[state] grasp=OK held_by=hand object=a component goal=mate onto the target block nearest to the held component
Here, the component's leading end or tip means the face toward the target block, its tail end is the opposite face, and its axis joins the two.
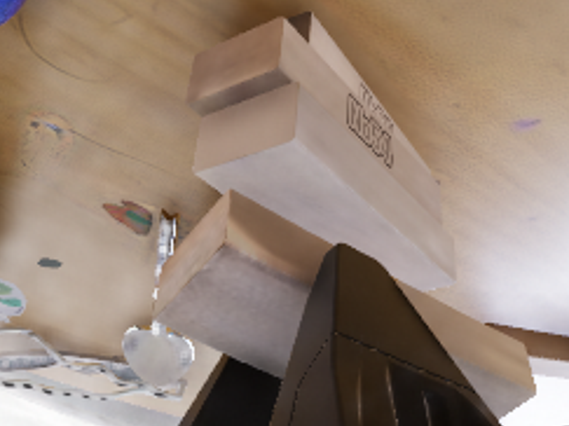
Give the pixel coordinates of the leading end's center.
[356, 310]

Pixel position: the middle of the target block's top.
[340, 237]

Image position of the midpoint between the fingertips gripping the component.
[306, 292]

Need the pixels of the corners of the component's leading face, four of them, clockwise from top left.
[231, 185], [524, 341], [447, 398], [160, 265]

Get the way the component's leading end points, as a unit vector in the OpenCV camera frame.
[-0.04, -0.54, 0.84]

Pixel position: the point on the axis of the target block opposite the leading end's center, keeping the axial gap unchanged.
[337, 329]

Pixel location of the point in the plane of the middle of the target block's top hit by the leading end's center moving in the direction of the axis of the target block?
[357, 213]

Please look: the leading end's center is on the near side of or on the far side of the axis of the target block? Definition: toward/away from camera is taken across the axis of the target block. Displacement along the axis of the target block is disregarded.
Near side

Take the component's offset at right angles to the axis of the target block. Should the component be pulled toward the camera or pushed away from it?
pushed

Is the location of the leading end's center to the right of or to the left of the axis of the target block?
Right

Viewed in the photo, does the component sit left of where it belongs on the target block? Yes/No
No

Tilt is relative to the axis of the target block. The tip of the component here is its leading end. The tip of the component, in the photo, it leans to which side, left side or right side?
left

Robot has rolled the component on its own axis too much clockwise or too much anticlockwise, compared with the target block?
anticlockwise

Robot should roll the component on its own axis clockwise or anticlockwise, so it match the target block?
clockwise

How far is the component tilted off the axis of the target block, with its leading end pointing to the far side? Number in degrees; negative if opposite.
20

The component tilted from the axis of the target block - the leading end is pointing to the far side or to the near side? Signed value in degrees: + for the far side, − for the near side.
20
